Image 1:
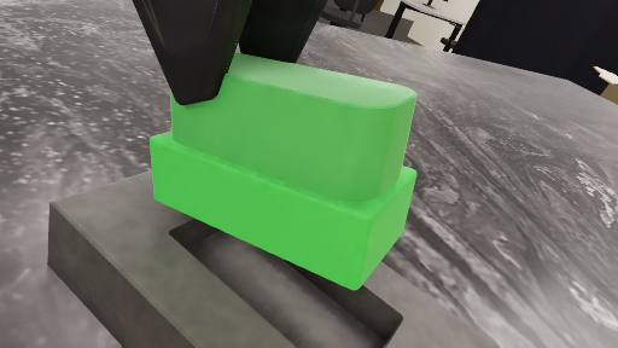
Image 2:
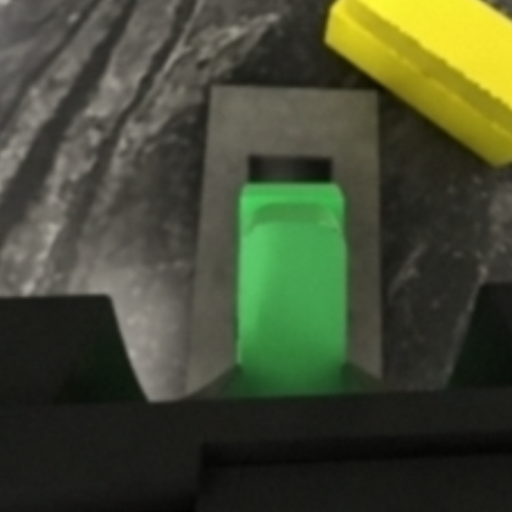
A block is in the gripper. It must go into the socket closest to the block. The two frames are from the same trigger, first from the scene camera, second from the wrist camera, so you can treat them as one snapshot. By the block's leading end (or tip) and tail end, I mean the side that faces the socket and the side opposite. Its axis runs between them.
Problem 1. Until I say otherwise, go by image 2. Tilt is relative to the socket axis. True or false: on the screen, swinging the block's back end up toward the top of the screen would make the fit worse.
False
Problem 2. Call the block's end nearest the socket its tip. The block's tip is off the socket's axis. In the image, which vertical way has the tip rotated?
Up
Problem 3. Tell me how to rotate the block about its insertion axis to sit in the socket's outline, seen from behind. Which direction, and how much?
Clockwise, 2 degrees
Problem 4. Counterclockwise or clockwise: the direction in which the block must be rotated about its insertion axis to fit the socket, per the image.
clockwise
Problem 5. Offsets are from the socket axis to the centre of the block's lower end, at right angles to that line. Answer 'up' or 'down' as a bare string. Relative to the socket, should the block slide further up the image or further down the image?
up
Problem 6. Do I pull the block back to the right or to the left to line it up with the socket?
left
